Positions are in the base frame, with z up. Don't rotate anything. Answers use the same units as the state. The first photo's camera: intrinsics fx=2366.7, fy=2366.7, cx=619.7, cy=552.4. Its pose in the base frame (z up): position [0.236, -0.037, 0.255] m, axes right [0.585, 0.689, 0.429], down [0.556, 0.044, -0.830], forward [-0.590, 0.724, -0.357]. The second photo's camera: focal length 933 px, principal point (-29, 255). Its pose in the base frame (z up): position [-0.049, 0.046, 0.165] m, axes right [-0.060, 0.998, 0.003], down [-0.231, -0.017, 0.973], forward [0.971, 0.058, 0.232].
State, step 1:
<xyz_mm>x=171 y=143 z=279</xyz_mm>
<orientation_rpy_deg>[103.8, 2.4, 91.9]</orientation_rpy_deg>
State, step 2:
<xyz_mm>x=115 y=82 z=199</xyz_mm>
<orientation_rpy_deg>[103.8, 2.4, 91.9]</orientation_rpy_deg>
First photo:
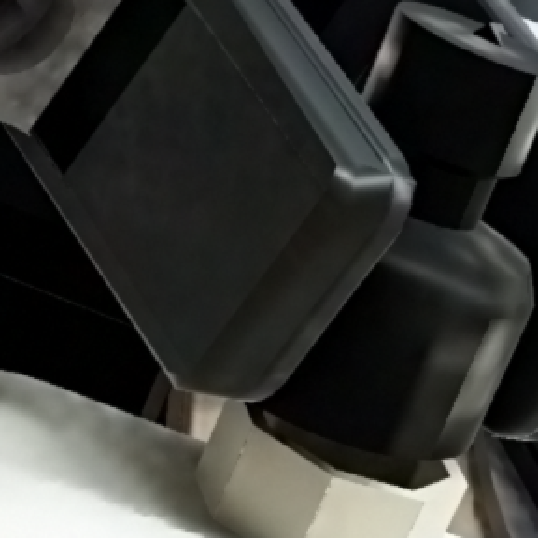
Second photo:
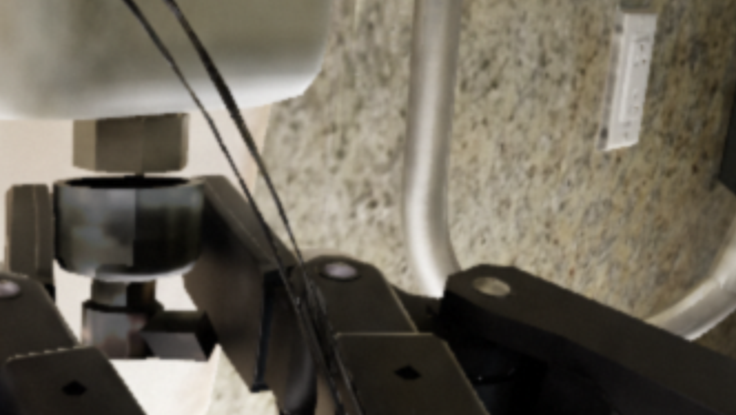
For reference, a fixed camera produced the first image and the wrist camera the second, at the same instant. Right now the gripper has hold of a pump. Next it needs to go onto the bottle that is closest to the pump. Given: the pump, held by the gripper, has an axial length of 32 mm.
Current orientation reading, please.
[103.8, 2.4, 91.9]
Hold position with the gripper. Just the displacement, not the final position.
x=0 y=0 z=0
